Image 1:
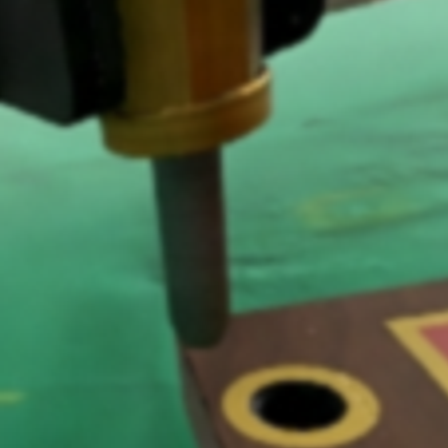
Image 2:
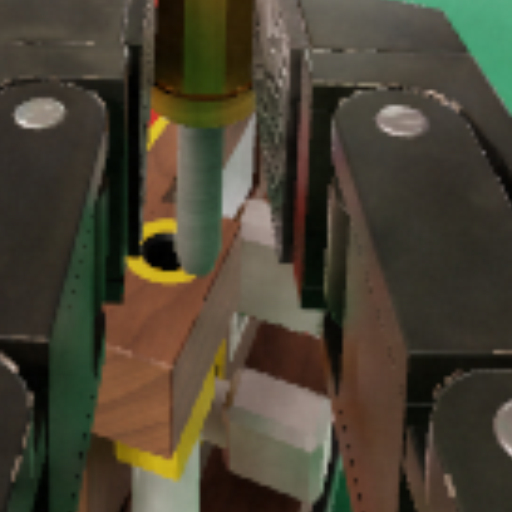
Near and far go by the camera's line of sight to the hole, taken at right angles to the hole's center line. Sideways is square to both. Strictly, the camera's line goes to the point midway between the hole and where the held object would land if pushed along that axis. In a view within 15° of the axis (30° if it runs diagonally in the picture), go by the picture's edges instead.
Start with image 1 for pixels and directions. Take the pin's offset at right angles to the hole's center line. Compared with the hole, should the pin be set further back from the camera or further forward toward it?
Further forward
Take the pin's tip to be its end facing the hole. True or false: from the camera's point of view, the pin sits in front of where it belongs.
False
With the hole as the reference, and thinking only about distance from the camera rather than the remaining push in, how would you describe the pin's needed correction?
Closer to the camera
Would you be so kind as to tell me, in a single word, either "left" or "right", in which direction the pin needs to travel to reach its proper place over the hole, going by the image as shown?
right
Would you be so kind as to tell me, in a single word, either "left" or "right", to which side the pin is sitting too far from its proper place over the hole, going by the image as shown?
left
